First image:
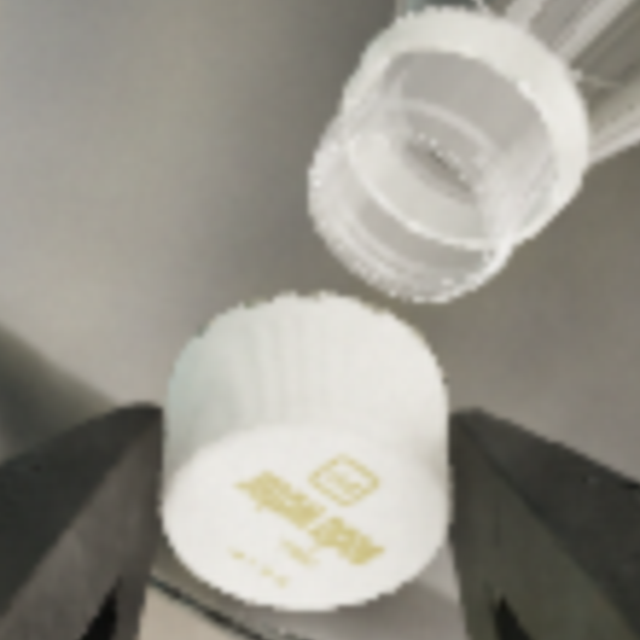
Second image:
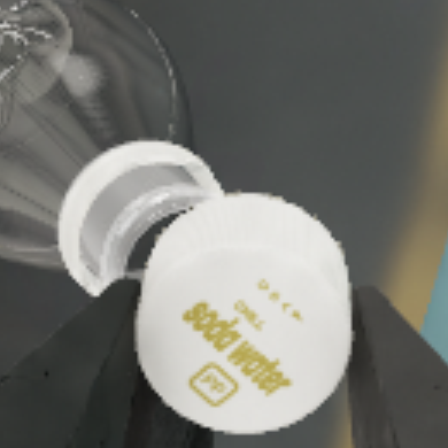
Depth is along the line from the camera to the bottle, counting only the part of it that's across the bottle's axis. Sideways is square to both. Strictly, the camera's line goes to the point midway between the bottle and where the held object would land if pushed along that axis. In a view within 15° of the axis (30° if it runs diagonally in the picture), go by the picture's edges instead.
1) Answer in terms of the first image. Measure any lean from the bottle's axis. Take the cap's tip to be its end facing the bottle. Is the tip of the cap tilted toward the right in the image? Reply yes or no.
no
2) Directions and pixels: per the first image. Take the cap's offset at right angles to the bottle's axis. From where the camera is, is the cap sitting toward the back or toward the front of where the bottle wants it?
back
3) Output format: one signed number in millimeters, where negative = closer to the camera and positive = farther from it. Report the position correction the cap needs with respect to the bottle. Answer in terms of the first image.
-7.1
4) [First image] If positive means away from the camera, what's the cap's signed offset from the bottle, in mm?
+7.1 mm
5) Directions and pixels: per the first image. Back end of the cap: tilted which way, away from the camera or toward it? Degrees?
Toward the camera, 12°
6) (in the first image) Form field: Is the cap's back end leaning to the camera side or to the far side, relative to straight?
The back end leans 12° to the camera side.
